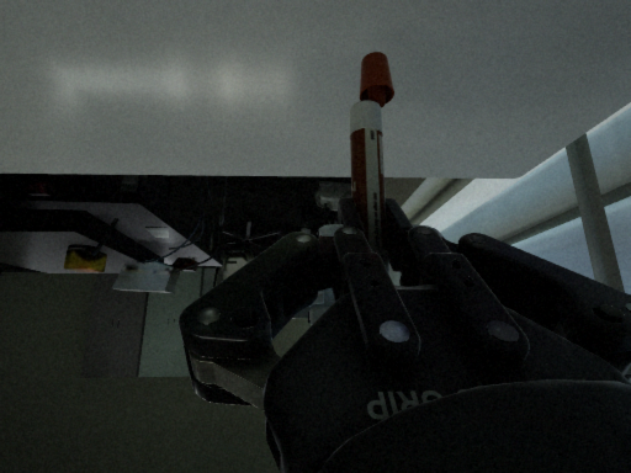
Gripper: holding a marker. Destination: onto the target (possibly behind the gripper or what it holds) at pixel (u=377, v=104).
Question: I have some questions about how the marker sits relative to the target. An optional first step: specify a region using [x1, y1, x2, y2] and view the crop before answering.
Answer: [300, 50, 430, 180]
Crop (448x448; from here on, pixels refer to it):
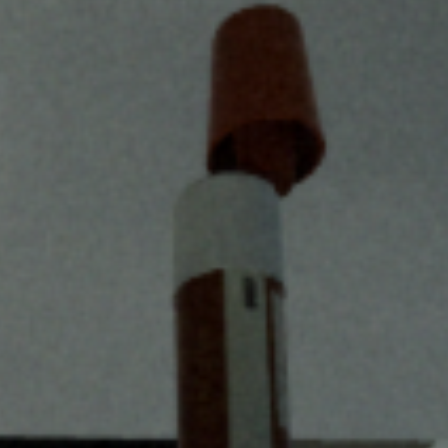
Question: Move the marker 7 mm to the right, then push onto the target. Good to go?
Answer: Yes. It's already straight, so go ahead.
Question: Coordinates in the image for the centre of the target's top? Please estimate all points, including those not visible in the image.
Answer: x=267, y=187
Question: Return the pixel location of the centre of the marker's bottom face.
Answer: x=225, y=206
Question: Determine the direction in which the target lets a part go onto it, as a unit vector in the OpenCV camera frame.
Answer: [-0.01, -0.96, 0.26]
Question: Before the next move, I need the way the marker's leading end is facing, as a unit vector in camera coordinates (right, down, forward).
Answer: [0.01, -0.96, 0.26]
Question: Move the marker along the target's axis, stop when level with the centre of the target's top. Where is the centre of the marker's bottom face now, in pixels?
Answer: x=224, y=193
